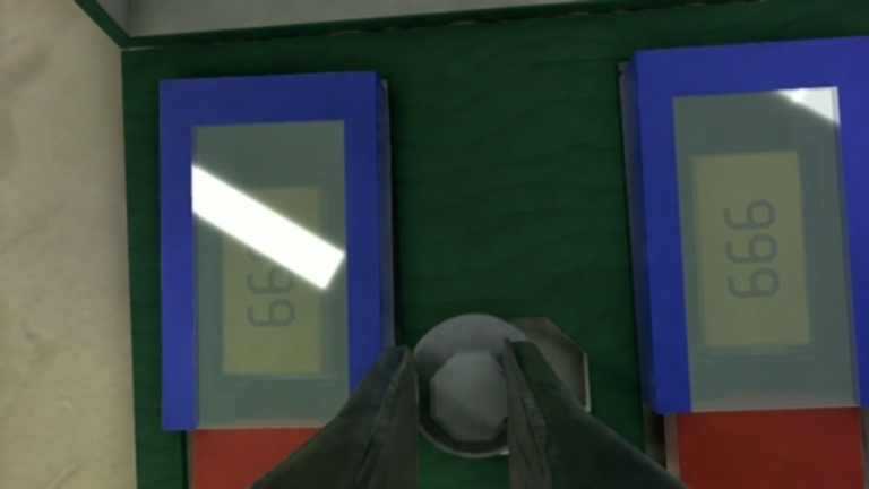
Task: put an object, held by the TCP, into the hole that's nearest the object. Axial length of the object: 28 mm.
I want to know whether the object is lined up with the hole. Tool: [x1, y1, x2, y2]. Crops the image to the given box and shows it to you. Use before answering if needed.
[290, 129, 650, 489]
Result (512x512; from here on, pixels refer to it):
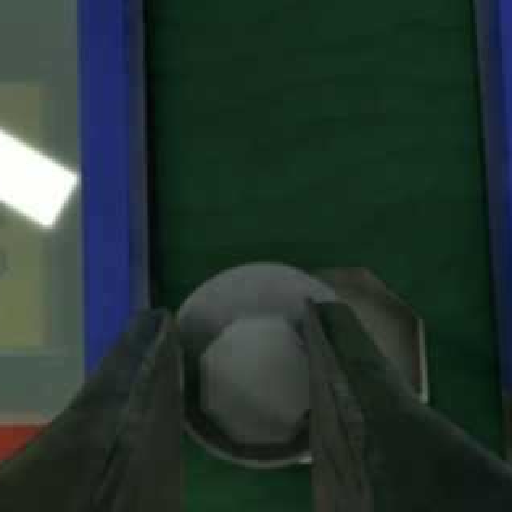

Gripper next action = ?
Move the object 9.4 mm right and 3.1 mm down in the image. Then guide it straight in.

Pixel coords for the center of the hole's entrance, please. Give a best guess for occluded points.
[329, 365]

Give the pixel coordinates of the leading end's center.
[264, 355]

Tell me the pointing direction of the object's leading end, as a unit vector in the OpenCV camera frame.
[0.07, 0.05, 1.00]

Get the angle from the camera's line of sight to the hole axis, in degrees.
6.8

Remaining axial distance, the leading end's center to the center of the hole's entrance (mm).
Can't tell exactly from nearly end-on: probably 6 to 26 mm. A look from the side would settle it.

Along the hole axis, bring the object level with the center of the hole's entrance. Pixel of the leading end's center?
[266, 344]
